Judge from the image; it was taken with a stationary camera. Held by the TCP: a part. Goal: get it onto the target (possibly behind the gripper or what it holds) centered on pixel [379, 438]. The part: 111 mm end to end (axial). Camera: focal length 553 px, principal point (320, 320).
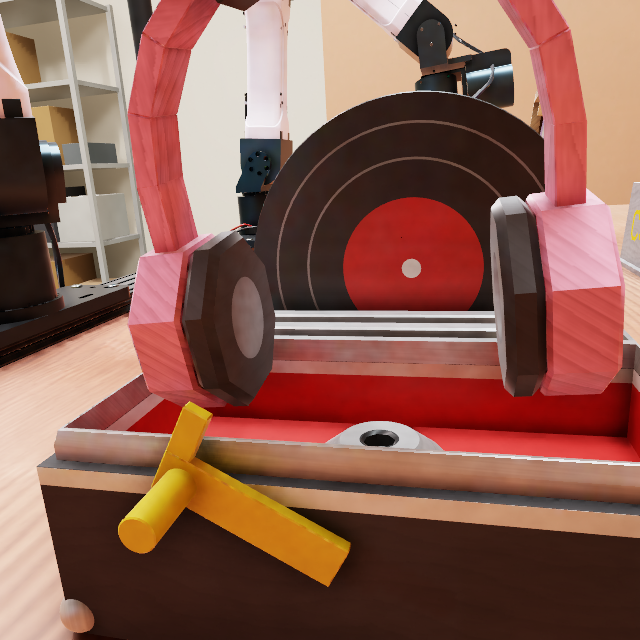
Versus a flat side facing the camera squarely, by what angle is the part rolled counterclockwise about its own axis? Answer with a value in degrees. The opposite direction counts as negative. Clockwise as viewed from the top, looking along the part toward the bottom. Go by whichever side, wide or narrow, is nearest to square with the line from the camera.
-11
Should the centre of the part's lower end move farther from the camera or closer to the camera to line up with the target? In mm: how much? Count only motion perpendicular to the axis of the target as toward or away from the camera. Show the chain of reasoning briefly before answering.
Bottom at (376, 383), target at (379, 438)
Gap along the axis ≈ 16.5 mm
Pushed straight on, it lands at (378, 439)
Its miss has a component of 0.7 px closer to the camera
Scale that way ≈ 1.71 px/mm
Offset = 0.7 / 1.71 = 0.4 mm
Final answer: 0.4 mm farther
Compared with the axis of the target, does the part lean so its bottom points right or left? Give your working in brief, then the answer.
Bottom at (376, 383)
50 mm back along its center line: (349, 198)
If it were straight, that would be at (370, 193)
The difference has a component of 20.6 px left
At about 4.17 px/mm, that's 20.6 / 4.17 = 4.9 mm
Its top leans asin(4.9 / 50) = 6° that way, so its bottom points right
Final answer: right
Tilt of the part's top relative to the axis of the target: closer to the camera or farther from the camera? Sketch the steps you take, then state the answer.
If it were straight, the part would be seen about 68° from end-on
It's seen about 61° from end-on
Its top leans 68 - 61 = 7° closer to the camera, so its bottom points farther from the camera
Final answer: closer
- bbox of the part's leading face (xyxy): [179, 354, 607, 411]
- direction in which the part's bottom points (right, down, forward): [0.17, 0.92, 0.37]
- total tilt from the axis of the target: 9°
